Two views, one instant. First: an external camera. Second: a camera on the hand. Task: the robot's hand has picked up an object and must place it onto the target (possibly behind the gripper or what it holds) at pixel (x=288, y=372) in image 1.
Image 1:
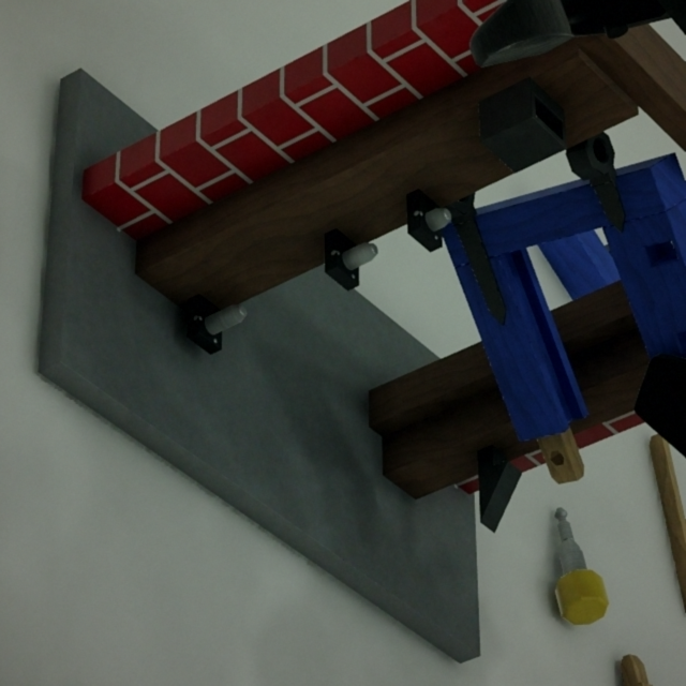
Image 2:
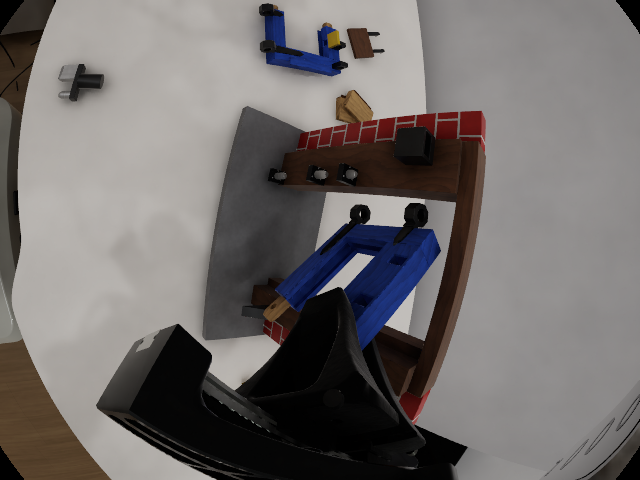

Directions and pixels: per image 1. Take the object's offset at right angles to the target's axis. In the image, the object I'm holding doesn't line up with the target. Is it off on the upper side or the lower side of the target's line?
lower
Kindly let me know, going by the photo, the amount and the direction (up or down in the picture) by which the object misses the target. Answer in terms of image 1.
Down, 13 mm
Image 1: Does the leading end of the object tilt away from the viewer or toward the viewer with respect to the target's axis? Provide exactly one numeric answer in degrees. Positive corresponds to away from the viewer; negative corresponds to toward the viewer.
11
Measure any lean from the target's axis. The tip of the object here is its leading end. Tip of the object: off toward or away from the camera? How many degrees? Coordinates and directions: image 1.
Away, 11°
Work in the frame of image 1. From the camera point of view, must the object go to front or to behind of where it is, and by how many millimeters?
To front, 4 mm
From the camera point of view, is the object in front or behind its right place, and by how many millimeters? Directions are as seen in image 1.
Behind, 4 mm
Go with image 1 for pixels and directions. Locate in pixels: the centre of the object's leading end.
[491, 326]
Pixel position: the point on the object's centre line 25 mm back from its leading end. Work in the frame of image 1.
[554, 311]
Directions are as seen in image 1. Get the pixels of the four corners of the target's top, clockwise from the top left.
[80, 65], [471, 381], [482, 658], [59, 361]
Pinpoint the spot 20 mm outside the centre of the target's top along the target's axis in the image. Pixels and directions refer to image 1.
[336, 351]
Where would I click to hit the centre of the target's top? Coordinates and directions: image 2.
[274, 233]
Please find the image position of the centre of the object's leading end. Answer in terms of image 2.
[317, 262]
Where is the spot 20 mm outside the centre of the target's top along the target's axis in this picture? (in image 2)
[286, 236]
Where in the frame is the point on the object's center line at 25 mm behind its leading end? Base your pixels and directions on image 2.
[336, 268]
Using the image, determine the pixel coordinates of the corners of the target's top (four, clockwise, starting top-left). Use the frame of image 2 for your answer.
[246, 105], [336, 146], [299, 330], [204, 341]
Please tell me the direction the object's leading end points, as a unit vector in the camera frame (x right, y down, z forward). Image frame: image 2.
[-0.50, -0.09, 0.86]
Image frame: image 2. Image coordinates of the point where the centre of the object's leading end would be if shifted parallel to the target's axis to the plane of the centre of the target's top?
[265, 244]
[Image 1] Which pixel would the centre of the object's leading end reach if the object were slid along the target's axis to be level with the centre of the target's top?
[310, 406]
